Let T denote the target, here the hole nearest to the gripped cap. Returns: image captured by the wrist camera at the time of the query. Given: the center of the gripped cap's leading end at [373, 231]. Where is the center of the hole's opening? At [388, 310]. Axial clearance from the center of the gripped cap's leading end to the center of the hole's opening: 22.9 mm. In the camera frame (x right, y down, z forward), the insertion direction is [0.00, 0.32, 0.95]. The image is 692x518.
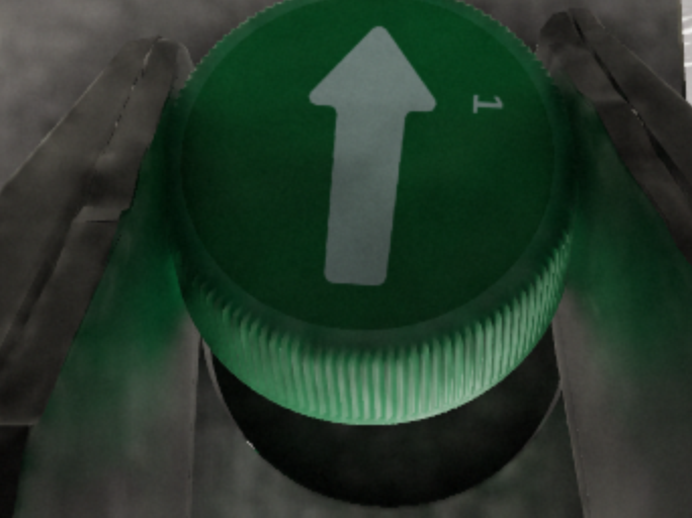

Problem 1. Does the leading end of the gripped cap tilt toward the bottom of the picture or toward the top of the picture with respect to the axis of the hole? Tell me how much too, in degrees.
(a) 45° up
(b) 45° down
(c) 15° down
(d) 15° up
c
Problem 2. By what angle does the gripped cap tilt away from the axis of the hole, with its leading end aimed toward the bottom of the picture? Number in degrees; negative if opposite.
15
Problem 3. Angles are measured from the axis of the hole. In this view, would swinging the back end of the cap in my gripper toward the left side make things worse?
Yes
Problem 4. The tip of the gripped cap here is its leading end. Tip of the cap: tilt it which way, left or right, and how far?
2° to the left
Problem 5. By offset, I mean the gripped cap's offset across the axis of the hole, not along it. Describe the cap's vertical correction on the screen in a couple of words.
Move it down
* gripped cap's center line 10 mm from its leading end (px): [368, 172]
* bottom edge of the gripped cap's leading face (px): [370, 426]
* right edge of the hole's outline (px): [576, 310]
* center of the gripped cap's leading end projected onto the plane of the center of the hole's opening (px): [373, 275]
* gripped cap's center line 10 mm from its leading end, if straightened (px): [372, 208]
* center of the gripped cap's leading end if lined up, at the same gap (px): [390, 272]
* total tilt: 15°
